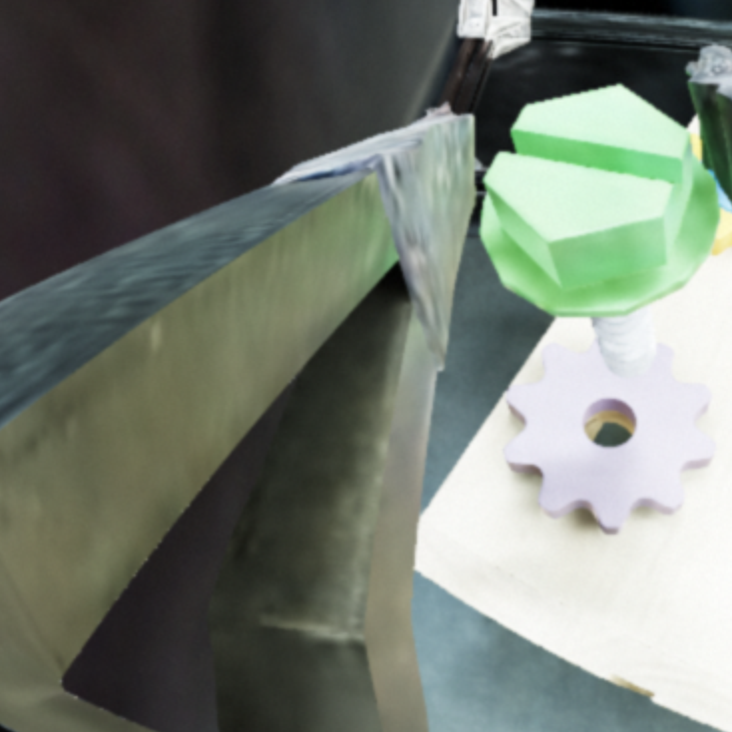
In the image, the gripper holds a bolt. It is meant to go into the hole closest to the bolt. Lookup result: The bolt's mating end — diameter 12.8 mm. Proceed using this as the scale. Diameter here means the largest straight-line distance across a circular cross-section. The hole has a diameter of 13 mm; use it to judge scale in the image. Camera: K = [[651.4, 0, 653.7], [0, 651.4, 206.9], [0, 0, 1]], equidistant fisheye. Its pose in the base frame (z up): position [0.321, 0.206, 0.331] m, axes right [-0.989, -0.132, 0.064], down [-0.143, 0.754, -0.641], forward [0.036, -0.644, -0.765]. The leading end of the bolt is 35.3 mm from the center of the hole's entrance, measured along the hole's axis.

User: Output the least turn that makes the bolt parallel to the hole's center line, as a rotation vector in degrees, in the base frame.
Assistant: [4, -7, 0]
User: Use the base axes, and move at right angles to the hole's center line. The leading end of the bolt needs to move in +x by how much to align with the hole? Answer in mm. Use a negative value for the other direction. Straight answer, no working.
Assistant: +3.6
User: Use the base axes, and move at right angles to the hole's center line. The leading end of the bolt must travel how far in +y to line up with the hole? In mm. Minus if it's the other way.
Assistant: +1.9
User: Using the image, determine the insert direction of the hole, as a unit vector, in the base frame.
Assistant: [0.00, 0.00, -1.00]
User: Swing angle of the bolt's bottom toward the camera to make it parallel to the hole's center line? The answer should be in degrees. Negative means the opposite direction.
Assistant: +3
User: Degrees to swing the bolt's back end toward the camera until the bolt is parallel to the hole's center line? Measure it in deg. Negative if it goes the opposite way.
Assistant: -3
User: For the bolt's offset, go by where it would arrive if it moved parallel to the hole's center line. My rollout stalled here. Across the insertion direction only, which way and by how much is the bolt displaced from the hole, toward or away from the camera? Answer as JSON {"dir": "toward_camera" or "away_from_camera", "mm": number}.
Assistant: {"dir": "away_from_camera", "mm": 1.4}
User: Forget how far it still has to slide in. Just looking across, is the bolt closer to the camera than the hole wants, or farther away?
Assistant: farther away
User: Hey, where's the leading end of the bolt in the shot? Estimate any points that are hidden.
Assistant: [629, 353]
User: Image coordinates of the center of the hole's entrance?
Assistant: [609, 422]
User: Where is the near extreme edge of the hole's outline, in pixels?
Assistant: [608, 447]
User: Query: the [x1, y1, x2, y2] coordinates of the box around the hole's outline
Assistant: [582, 397, 636, 447]
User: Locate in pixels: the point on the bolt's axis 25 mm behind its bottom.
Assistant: [616, 293]
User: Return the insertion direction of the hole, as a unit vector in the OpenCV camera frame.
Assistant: [-0.06, 0.64, 0.76]
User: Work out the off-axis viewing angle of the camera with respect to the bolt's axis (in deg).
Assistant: 25
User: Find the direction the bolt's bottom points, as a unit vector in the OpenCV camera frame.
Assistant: [0.06, 0.60, 0.80]
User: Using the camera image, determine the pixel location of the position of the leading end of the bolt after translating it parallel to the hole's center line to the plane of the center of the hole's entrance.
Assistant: [624, 417]
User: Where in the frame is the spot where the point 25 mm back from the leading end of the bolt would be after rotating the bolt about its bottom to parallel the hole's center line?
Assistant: [634, 287]
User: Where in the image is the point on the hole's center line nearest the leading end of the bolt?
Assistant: [610, 359]
